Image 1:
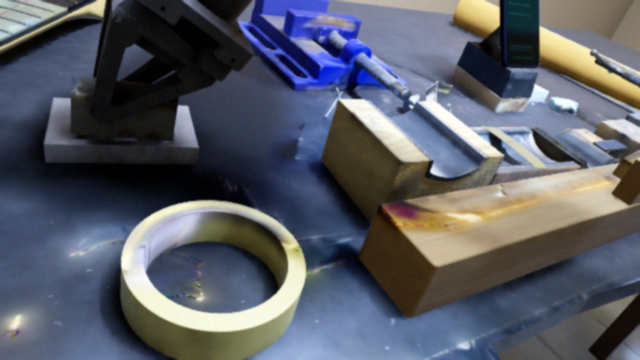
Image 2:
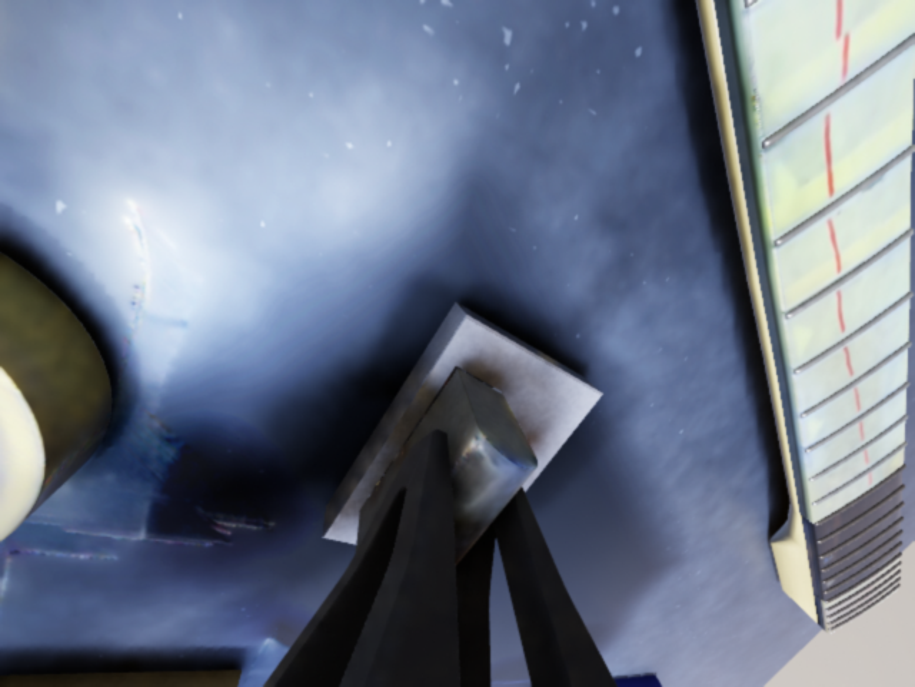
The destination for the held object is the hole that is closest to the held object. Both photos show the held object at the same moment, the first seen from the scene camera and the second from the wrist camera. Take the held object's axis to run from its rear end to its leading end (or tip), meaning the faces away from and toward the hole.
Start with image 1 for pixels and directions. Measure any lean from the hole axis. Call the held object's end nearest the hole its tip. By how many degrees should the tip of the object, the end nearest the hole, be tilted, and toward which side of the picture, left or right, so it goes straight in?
3.2° to the right
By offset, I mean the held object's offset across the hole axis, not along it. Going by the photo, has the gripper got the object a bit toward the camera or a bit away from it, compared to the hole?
A bit toward the camera, 2 mm.
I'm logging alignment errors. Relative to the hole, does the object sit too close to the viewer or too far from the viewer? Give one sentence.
It sits too close to the viewer.
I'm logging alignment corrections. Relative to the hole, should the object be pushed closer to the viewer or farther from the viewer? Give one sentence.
It should be pushed farther from the viewer.
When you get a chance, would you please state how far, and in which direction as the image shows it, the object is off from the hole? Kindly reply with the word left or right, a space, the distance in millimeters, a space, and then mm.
left 2 mm
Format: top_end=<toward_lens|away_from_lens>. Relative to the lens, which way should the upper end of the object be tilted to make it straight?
top_end=away_from_lens
